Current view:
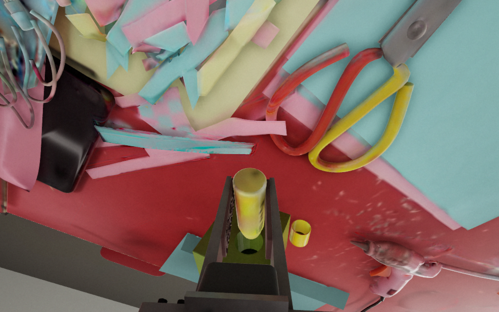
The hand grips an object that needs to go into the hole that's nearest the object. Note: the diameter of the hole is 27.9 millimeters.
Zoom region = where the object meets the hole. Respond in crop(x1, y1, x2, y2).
crop(180, 140, 340, 300)
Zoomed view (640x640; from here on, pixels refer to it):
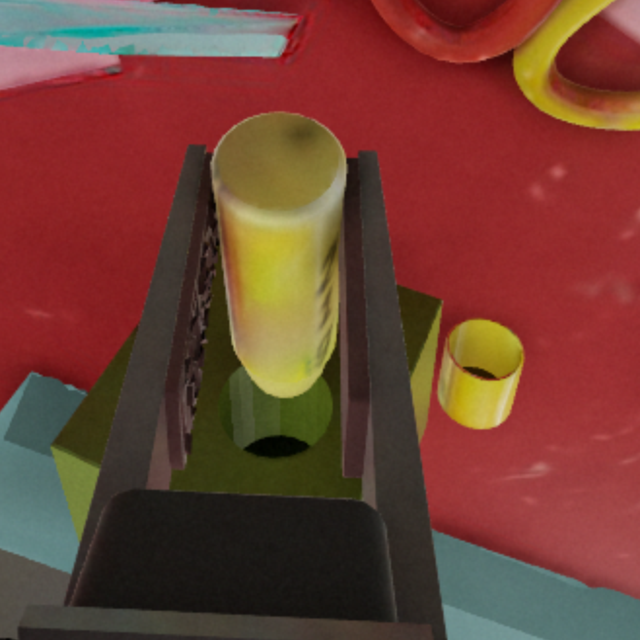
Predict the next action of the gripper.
Swing the object's tail end 11 deg away from the camera, pivoting on its leading end. Move the object 3 mm left and 4 mm toward the camera. Then push it straight in.
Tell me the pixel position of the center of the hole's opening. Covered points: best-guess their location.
(275, 404)
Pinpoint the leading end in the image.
(284, 363)
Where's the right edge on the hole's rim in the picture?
(332, 402)
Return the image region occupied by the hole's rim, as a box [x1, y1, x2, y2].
[218, 355, 332, 458]
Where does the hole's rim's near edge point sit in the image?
(276, 458)
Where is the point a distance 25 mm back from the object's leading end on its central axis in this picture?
(283, 314)
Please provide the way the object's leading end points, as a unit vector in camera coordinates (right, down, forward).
[0.02, 0.67, 0.74]
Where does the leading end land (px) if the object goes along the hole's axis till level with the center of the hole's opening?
(285, 387)
